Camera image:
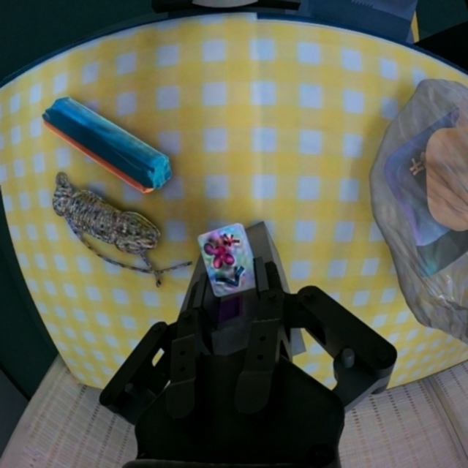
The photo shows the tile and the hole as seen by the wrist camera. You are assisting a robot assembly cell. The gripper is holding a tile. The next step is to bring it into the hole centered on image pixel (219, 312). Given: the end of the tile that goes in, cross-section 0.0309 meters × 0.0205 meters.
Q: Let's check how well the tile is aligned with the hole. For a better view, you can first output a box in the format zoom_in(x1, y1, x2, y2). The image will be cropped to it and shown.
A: zoom_in(170, 180, 360, 370)
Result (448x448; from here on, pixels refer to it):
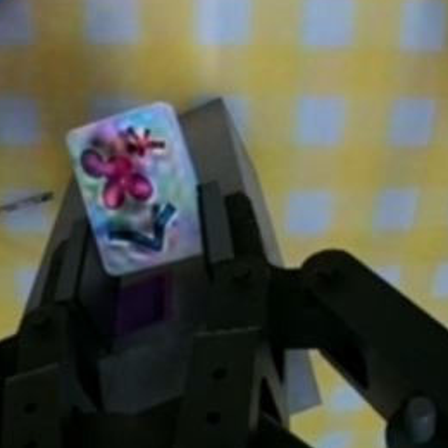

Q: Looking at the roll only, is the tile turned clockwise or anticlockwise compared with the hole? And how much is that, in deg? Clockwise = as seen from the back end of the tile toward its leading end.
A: 3 degrees anticlockwise

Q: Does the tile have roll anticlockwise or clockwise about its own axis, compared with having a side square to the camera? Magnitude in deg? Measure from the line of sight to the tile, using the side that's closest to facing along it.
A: 9 degrees clockwise

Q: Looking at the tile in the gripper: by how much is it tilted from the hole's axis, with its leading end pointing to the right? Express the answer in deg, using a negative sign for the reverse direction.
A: -15

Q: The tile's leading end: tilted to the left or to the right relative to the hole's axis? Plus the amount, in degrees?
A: 15 degrees left

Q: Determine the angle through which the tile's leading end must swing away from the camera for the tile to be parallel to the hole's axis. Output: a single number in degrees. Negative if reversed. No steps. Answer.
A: 18

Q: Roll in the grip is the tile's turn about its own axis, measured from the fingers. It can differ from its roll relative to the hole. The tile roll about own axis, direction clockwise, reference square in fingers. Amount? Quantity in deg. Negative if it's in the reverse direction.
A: -3

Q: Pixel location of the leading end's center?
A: (163, 257)

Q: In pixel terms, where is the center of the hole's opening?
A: (116, 312)

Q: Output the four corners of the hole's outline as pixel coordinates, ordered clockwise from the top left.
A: (76, 305), (164, 273), (164, 318), (66, 350)

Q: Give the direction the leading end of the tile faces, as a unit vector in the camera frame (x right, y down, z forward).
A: [0.28, 0.96, -0.03]

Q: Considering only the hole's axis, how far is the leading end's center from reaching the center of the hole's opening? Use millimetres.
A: 9 mm

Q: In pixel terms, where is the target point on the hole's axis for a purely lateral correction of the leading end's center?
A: (101, 289)

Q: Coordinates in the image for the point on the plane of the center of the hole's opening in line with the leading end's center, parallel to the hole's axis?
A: (177, 280)
